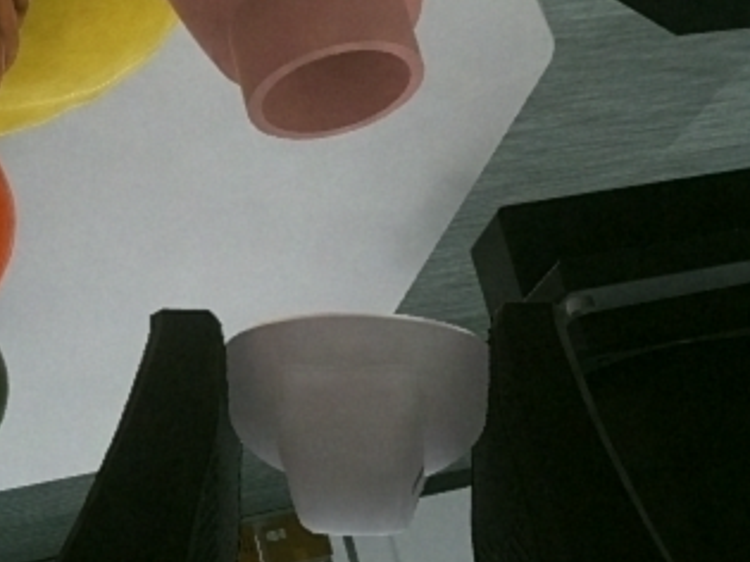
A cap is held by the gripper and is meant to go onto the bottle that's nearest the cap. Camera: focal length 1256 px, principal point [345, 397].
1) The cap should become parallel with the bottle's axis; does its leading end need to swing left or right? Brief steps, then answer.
Leading end at [359, 348]
10 mm back along its center line: [356, 441]
If it were straight, that would be at [383, 438]
The difference has a component of 26.6 px left
At about 9.69 px/mm, that's 26.6 / 9.69 = 2.7 mm
Its rear end leans asin(2.7 / 10) = 16° that way, so its leading end points right
Final answer: left

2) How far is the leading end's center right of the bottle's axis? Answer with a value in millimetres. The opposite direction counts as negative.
-4.8

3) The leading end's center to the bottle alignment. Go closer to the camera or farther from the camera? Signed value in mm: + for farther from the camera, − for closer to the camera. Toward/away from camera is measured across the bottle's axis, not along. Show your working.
Leading end at [359, 348], bottle at [336, 93]
Gap along the axis ≈ 24.9 mm
Pushed straight on, it lands at [302, 138]
Its miss has a component of 33.7 px farther from the camera
Scale that way ≈ 4.32 px/mm
Offset = 33.7 / 4.32 = 7.8 mm
Final answer: -7.8

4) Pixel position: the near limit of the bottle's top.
[326, 47]

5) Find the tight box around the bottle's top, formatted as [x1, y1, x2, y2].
[246, 41, 424, 139]

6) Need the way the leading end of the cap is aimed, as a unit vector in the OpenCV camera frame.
[0.03, -0.97, 0.22]

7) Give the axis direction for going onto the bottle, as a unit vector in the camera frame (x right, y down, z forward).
[-0.25, -0.94, 0.25]

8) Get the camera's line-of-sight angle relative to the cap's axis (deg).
75°

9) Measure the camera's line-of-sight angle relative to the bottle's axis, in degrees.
62°
